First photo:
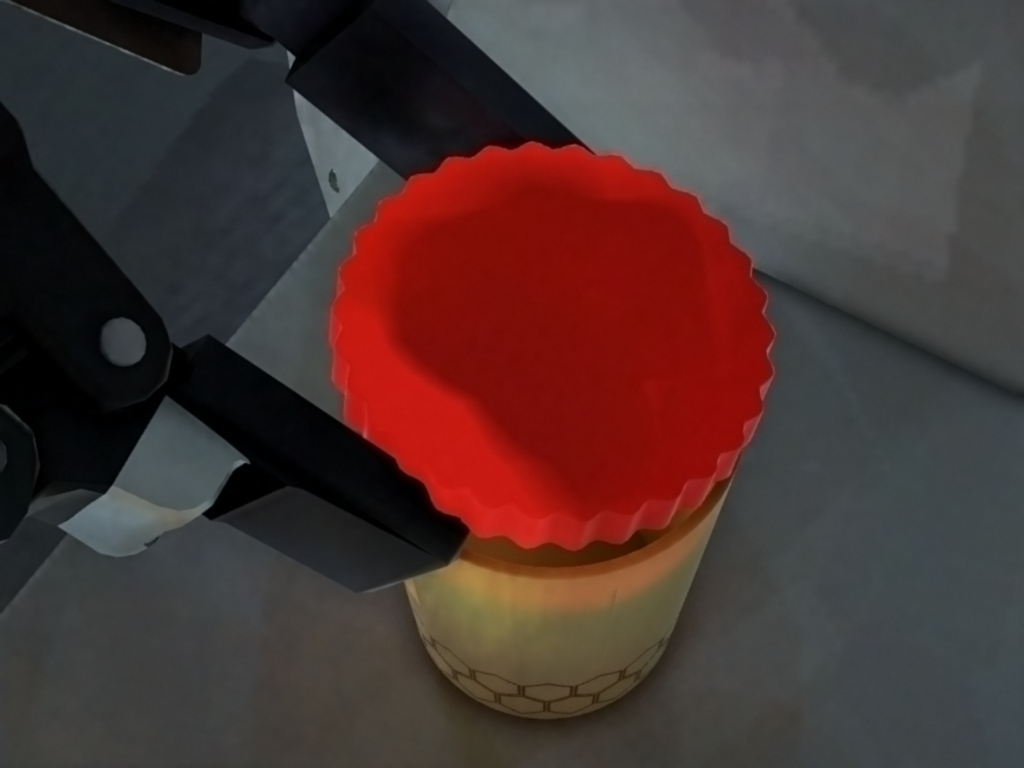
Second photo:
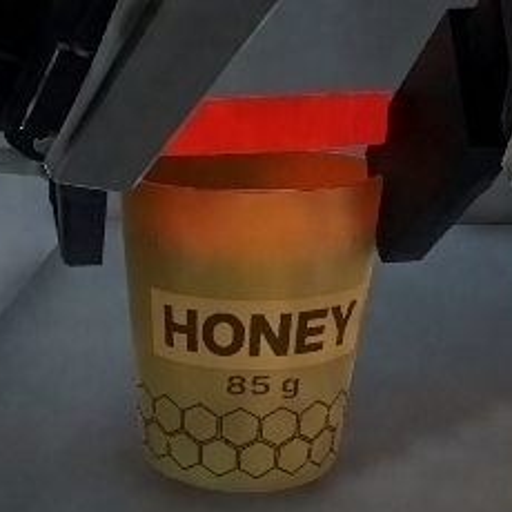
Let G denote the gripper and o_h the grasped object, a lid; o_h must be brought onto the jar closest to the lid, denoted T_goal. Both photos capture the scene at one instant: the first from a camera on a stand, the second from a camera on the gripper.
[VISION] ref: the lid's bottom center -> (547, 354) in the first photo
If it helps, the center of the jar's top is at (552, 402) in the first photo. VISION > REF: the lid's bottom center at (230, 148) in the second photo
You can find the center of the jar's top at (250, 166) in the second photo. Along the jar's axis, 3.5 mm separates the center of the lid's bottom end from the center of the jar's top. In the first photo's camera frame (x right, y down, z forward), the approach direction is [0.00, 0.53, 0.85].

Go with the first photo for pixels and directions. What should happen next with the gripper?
Tilt the lid's top 6° to the left, pivoting on its bottom. Shift the lid 4.3 mm toward the viewer. Then slide it straight on.
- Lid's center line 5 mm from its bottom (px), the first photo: (553, 331)
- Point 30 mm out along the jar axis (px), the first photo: (557, 249)
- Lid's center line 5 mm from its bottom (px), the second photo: (230, 116)
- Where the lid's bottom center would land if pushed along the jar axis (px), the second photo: (229, 169)
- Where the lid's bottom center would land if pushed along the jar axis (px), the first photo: (547, 370)
